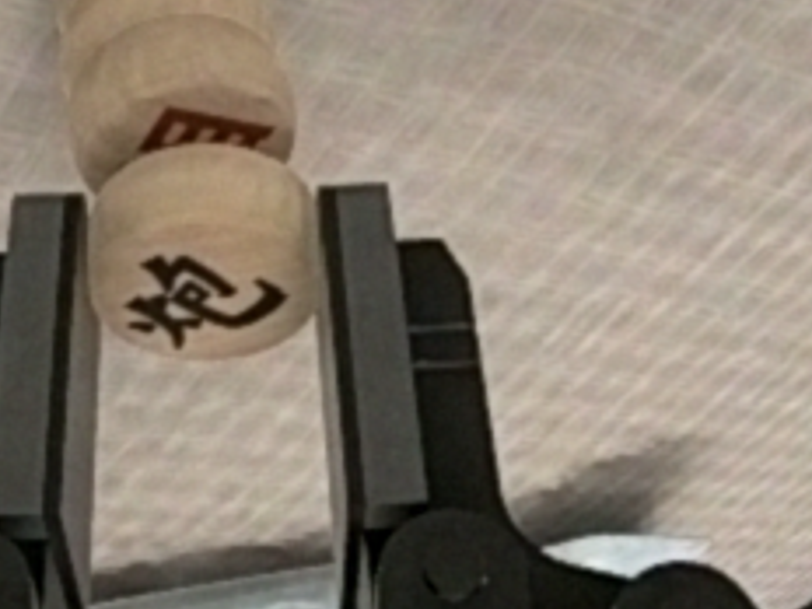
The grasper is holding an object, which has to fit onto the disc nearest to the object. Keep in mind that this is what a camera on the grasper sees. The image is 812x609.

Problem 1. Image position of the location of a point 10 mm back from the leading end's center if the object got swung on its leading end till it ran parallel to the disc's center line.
(223, 294)

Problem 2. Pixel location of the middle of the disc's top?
(190, 159)

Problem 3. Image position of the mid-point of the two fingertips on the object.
(204, 299)

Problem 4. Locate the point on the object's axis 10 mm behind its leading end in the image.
(206, 292)

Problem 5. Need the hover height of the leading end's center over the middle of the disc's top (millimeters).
7.4 mm

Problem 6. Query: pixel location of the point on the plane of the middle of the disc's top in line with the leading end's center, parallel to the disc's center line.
(192, 160)

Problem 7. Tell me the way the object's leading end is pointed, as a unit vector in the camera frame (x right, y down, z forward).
[-0.05, -0.73, 0.69]

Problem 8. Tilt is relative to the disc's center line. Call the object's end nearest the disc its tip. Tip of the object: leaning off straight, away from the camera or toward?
Away

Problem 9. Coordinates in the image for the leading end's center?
(205, 215)

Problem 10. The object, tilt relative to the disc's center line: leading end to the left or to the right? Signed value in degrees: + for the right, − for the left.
9.2

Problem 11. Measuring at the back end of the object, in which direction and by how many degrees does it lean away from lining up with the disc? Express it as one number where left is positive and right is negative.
+9.2°

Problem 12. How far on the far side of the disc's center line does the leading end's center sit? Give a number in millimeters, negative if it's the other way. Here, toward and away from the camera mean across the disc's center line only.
0.3

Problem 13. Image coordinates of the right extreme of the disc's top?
(298, 134)
